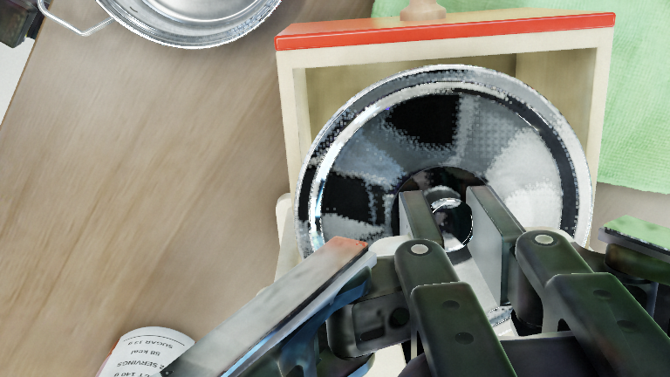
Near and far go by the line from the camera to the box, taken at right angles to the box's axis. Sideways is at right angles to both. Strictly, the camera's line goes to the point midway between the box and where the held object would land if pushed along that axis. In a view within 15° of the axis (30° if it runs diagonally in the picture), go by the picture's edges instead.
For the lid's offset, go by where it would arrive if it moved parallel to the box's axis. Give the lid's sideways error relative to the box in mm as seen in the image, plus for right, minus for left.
-1.2 mm

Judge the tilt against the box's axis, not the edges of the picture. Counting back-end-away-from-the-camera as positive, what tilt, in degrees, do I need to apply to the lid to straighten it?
6 degrees

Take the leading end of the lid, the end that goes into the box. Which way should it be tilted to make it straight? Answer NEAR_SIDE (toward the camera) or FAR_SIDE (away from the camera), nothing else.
NEAR_SIDE

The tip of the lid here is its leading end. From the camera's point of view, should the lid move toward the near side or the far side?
Toward the far side.

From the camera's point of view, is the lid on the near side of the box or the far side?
The near side.

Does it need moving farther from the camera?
Yes.
